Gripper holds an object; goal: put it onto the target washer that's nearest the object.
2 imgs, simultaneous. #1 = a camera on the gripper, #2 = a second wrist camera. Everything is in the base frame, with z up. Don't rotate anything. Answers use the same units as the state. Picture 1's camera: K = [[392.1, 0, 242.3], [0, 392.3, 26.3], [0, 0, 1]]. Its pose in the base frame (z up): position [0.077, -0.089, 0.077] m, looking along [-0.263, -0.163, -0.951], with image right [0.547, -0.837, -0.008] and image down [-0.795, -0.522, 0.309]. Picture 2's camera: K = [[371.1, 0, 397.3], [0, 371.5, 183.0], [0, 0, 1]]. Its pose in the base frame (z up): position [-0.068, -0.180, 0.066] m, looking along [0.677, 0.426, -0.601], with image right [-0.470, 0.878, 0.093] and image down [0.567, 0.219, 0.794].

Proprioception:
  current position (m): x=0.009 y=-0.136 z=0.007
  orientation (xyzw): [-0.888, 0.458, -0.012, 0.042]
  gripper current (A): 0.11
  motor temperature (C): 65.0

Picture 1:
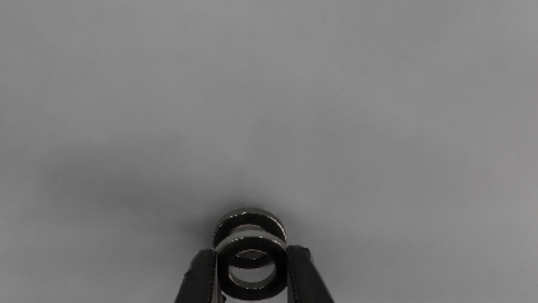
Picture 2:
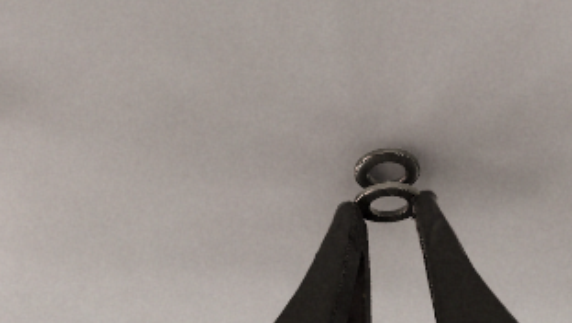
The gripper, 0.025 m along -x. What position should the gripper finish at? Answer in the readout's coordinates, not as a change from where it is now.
x=-0.016 y=-0.136 z=0.007
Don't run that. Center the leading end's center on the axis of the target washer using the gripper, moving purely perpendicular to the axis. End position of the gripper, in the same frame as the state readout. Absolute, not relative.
x=0.007 y=-0.137 z=0.007
